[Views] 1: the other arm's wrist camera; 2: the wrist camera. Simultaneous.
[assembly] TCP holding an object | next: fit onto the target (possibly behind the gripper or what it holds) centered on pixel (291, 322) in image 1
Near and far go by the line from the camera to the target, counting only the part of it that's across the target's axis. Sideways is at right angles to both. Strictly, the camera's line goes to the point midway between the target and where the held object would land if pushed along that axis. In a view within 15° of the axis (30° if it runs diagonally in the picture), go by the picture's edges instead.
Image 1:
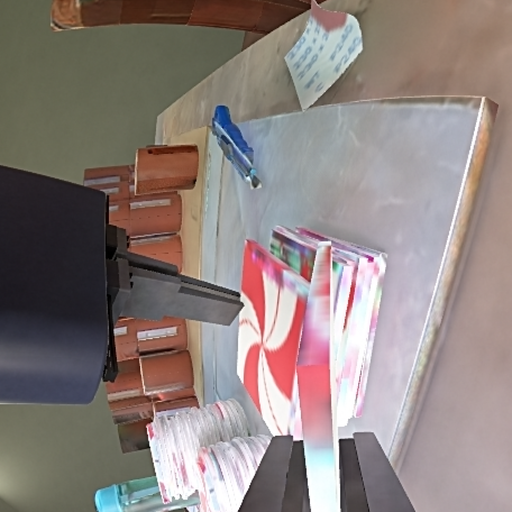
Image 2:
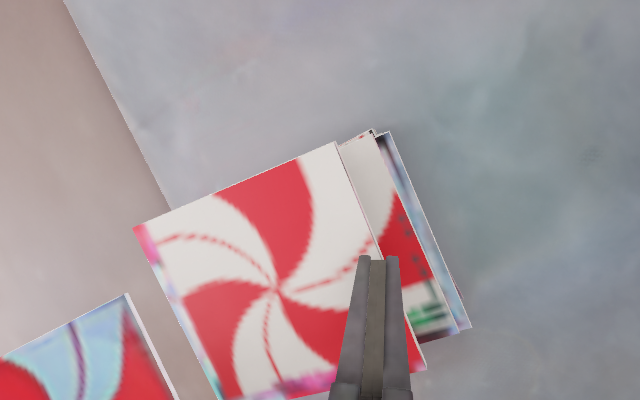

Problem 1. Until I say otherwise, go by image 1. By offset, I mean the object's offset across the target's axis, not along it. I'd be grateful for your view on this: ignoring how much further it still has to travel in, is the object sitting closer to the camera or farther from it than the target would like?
closer
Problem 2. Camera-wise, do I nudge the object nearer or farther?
farther
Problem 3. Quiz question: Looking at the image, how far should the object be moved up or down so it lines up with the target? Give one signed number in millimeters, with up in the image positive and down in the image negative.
+11 mm
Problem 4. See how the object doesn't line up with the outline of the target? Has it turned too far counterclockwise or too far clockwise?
clockwise
